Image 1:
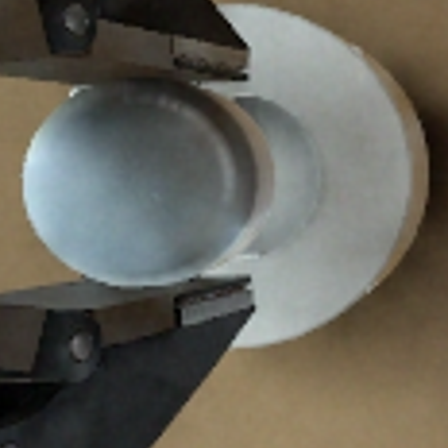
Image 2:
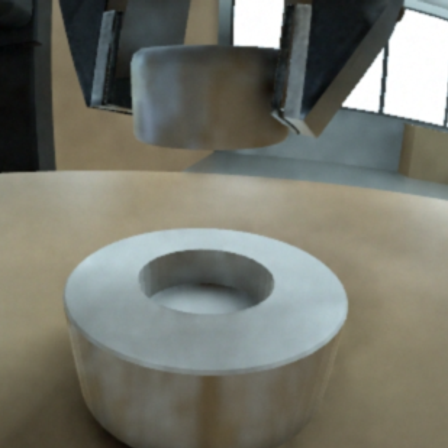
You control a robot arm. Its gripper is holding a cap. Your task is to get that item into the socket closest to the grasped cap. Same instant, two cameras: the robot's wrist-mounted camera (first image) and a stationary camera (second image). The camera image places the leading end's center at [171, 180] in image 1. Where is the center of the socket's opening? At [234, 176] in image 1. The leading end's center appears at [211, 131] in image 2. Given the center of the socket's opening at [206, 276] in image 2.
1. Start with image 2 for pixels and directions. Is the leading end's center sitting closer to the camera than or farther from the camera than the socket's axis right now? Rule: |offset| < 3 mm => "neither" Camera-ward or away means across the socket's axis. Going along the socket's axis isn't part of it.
neither

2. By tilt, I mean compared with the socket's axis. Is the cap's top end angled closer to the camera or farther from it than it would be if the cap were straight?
It's angled closer to the camera.

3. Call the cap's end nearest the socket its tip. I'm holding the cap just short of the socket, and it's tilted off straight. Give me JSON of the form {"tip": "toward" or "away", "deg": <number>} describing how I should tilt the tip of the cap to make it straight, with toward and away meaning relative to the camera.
{"tip": "toward", "deg": 6.3}
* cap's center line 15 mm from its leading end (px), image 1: [144, 181]
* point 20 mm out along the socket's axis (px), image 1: [198, 179]
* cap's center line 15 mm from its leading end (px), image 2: [211, 62]
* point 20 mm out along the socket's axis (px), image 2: [209, 197]
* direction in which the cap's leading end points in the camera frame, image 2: [0.00, 0.83, 0.56]
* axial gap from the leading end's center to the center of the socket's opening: 34.9 mm
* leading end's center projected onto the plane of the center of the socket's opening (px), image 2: [205, 278]
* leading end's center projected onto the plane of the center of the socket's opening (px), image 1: [238, 175]
